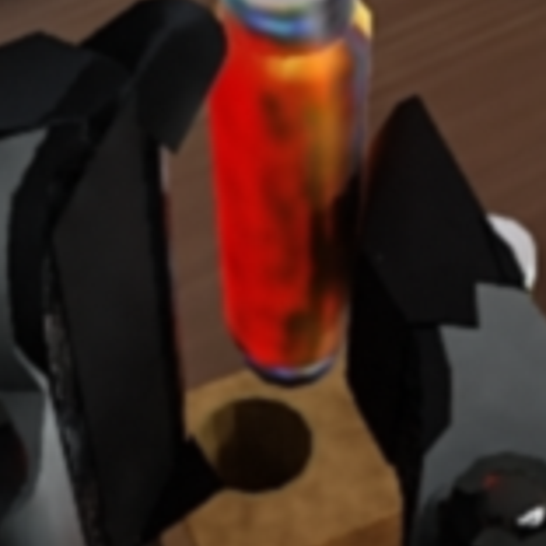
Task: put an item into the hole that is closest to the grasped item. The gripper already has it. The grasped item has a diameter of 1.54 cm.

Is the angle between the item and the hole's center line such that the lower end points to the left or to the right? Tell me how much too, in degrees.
1° left

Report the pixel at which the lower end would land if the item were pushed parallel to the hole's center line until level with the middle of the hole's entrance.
(294, 441)

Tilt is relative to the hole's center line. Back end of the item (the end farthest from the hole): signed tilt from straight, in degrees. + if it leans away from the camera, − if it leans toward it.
-6°

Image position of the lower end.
(290, 346)

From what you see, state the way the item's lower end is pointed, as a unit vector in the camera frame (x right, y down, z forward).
[0.00, 0.62, 0.79]

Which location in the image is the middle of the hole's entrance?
(254, 444)

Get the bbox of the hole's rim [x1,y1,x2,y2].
[197, 397, 312, 493]

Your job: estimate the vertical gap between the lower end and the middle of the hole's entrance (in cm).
2.2

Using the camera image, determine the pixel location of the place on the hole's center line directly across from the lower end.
(246, 349)
